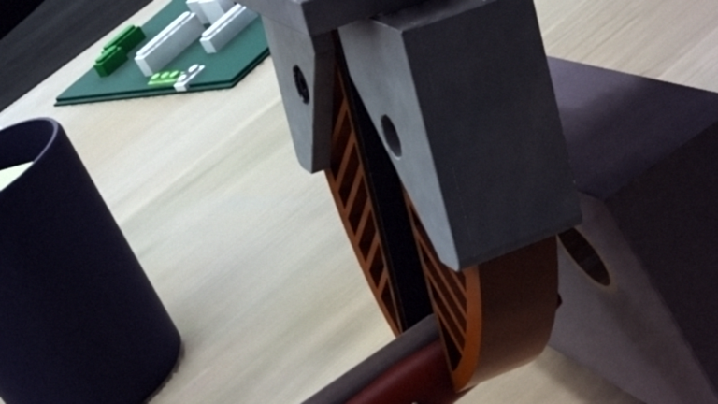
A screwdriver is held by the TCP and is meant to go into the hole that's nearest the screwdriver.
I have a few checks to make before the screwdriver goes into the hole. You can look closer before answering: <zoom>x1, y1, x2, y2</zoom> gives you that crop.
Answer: <zoom>310, 4, 710, 404</zoom>
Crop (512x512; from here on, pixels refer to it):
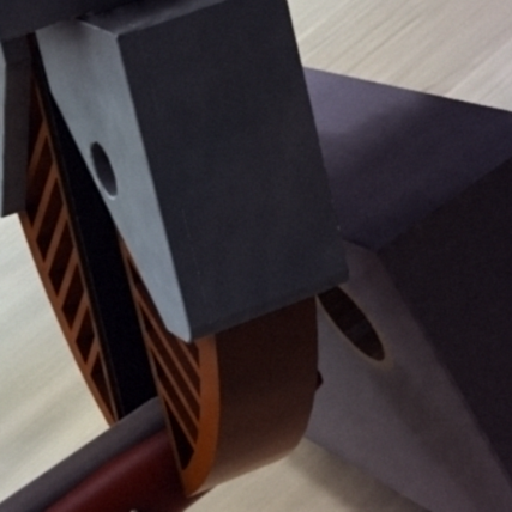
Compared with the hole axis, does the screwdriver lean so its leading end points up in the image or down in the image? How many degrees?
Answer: 1° down
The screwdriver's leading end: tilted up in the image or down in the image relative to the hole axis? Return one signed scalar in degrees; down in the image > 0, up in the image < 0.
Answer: 1
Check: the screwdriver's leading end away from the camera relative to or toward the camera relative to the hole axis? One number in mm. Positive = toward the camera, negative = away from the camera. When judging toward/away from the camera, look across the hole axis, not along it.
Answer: 6.6
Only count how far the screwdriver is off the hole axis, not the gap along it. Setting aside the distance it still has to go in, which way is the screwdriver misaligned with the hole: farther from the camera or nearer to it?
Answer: Nearer
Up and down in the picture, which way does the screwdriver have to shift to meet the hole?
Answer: Up
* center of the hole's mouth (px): (347,317)
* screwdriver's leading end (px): (310,359)
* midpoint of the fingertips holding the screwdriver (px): (230,435)
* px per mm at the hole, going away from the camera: 1.3
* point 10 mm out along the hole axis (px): (304,347)
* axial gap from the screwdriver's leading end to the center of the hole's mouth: 11.9 mm
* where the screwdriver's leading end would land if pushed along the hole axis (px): (362,323)
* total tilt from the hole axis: 1°
